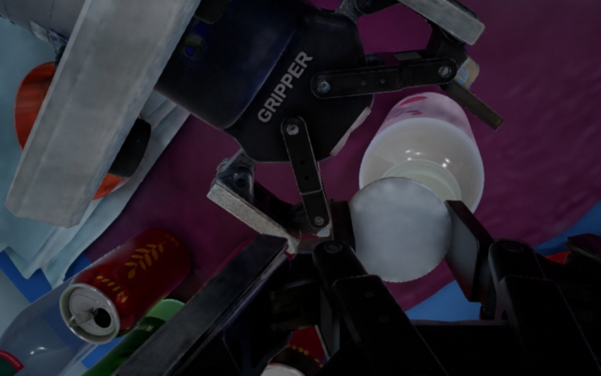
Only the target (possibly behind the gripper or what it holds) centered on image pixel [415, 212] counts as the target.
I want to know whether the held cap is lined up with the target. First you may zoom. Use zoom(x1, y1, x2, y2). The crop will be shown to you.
zoom(300, 90, 520, 310)
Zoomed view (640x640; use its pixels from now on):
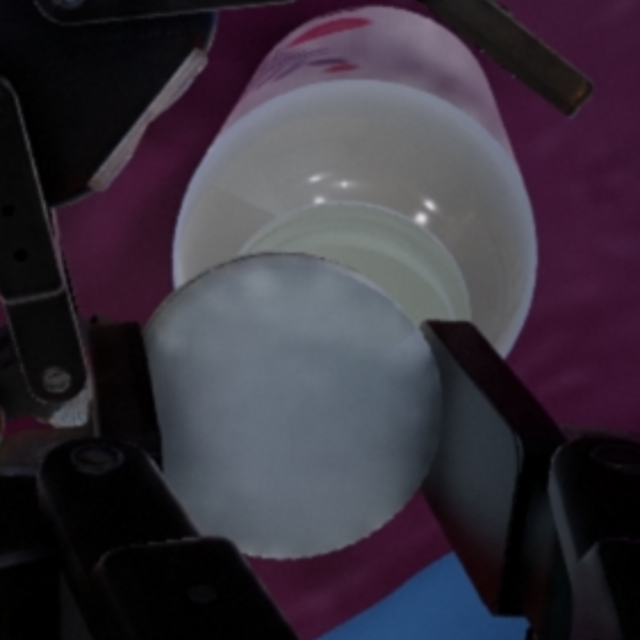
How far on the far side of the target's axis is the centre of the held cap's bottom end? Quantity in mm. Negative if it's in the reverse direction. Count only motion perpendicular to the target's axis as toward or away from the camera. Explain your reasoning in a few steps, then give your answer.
Leading end at [273, 392], target at [336, 356]
Gap along the axis ≈ 23.5 mm
Pushed straight on, it lands at [284, 332]
Its miss has a component of 17.5 px to the near side
Scale that way ≈ 6.18 px/mm
Offset = 17.5 / 6.18 = 2.8 mm
Answer: -2.8
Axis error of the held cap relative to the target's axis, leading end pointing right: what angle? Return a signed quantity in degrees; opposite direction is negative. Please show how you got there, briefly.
Leading end at [273, 392]
10 mm back along its center line: [285, 415]
If it were straight, that would be at [268, 422]
The difference has a component of 16.0 px right
At about 8.06 px/mm, that's 16.0 / 8.06 = 2.0 mm
Its rear end leans asin(2.0 / 10) = 12° that way, so its leading end points left
Answer: -12
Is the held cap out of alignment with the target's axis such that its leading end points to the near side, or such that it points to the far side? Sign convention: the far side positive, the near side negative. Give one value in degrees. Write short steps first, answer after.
Leading end at [273, 392]
10 mm back along its center line: [285, 415]
If it were straight, that would be at [268, 422]
The difference has a component of 8.3 px to the near side
At about 7.19 px/mm, that's 8.3 / 7.19 = 1.2 mm
Its rear end leans asin(1.2 / 10) = 7° that way, so its leading end points to the far side
Answer: 7
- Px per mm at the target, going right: 6.9
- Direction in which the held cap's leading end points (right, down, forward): [0.06, -0.21, 0.97]
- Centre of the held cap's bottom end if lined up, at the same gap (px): [332, 420]
